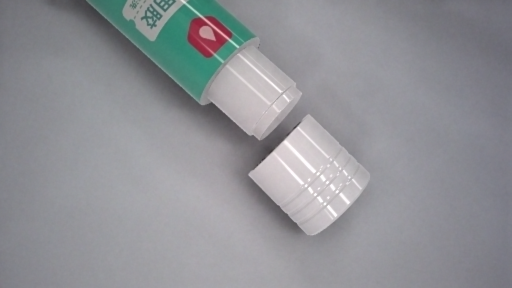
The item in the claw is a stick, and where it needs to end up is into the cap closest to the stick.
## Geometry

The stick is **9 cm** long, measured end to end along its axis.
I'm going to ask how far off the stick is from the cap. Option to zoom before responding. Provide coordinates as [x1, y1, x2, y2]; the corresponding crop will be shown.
[100, 0, 370, 270]
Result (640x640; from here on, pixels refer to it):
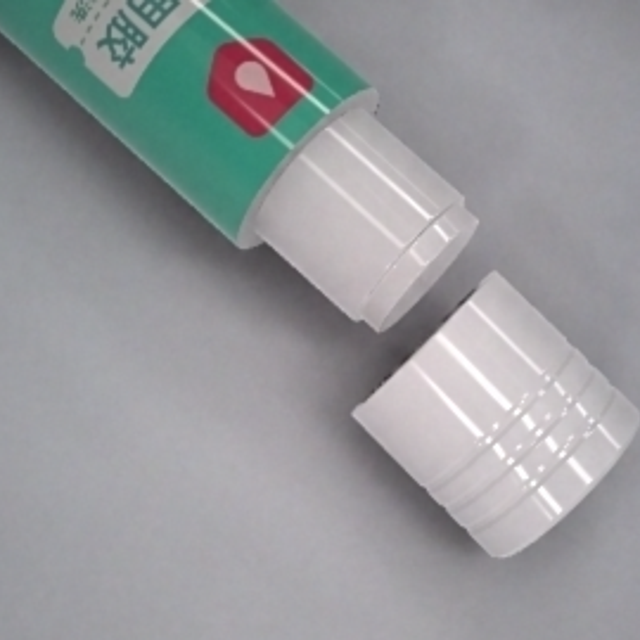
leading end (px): (429, 277)
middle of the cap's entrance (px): (422, 341)
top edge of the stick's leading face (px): (479, 221)
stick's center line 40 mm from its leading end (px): (184, 59)
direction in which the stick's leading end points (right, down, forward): [0.74, 0.67, -0.11]
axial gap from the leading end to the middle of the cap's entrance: 5 mm
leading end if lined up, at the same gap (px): (394, 313)
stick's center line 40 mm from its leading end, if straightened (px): (188, 38)

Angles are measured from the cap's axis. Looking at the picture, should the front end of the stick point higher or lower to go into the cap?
lower

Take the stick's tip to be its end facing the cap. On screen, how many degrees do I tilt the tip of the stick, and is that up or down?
3°, down

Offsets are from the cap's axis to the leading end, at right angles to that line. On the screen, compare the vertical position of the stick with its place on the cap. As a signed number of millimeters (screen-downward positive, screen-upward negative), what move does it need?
+6 mm

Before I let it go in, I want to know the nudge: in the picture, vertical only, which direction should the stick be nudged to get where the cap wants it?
Down

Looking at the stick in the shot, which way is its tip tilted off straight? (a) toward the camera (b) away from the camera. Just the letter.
a

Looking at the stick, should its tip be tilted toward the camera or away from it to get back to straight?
away
